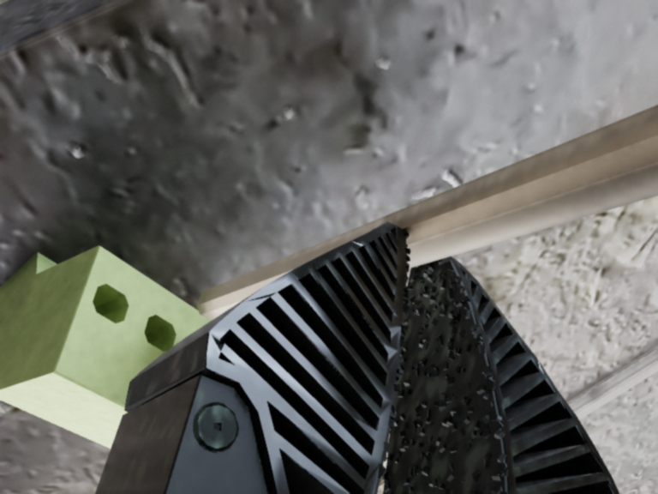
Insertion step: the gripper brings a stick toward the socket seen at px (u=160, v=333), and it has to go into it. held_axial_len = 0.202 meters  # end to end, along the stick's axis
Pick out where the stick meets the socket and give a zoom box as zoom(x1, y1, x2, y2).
zoom(80, 210, 340, 470)
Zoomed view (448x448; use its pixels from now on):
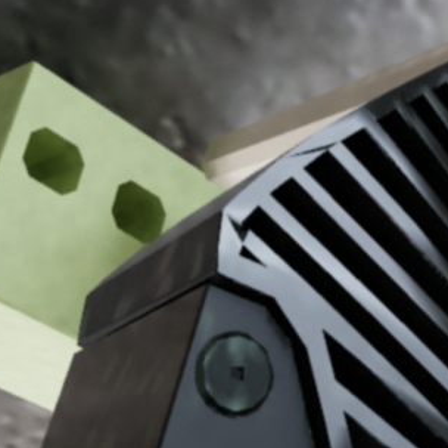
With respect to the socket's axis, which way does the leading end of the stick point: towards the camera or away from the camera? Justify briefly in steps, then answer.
If it were straight, the stick would be seen about 48° from end-on
It's seen about 22° from end-on
Its tail end leans 48 - 22 = 26° towards the camera, so its leading end points away from the camera
Answer: Away
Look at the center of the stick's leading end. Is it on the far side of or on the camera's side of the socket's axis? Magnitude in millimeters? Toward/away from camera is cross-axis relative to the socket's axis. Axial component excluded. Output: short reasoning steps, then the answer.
Leading end at (232,165), socket at (139,212)
Gap along the axis ≈ 18.5 mm
Pushed straight in, it lands at (159,190)
Its miss has a component of 25.8 px away from the camera
Scale that way ≈ 4.17 px/mm
Offset = 25.8 / 4.17 = 6.2 mm
Answer: Far side, 6.2 mm
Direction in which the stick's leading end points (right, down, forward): [-0.50, 0.20, 0.85]
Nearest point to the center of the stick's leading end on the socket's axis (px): (213,188)
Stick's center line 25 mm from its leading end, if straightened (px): (342,127)
